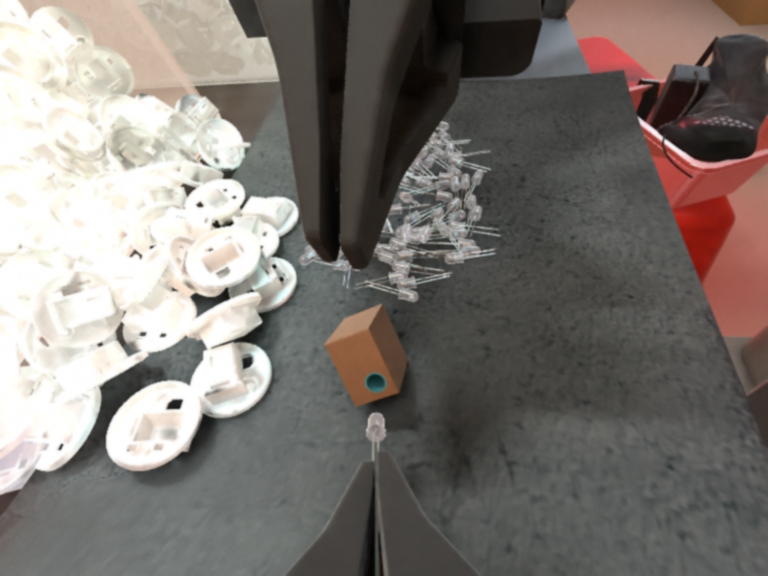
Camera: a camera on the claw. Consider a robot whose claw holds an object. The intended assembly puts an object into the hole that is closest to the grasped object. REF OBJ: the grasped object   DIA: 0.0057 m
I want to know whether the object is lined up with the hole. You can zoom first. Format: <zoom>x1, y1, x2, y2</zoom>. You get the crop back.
<zoom>310, 360, 450, 500</zoom>
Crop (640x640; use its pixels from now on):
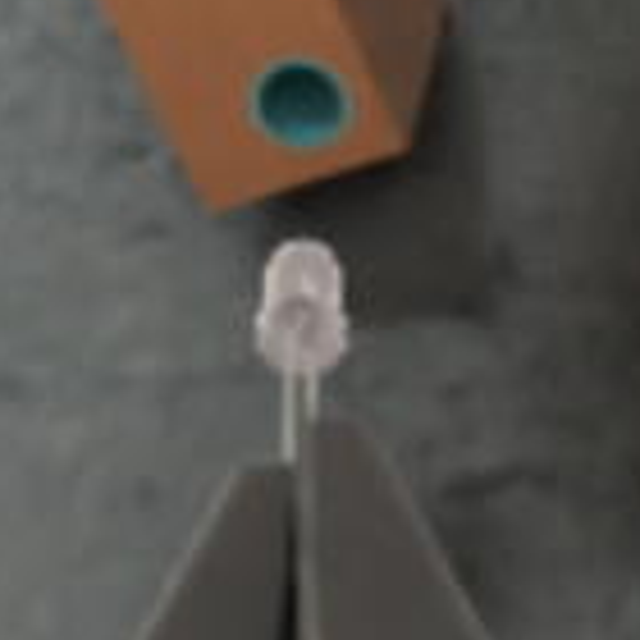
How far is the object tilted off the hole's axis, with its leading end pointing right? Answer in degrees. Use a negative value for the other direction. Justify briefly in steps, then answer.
Leading end at [304, 258]
20 mm back along its center line: [296, 462]
If it were straight, that would be at [238, 455]
The difference has a component of 56.2 px right
At about 17.73 px/mm, that's 56.2 / 17.73 = 3.2 mm
Its back end leans asin(3.2 / 20) = 9° that way, so its leading end points left
So: -9
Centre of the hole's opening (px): [300, 103]
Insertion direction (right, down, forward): [0.17, -0.26, 0.95]
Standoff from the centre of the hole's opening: 14.5 mm
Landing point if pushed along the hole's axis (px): [340, 148]
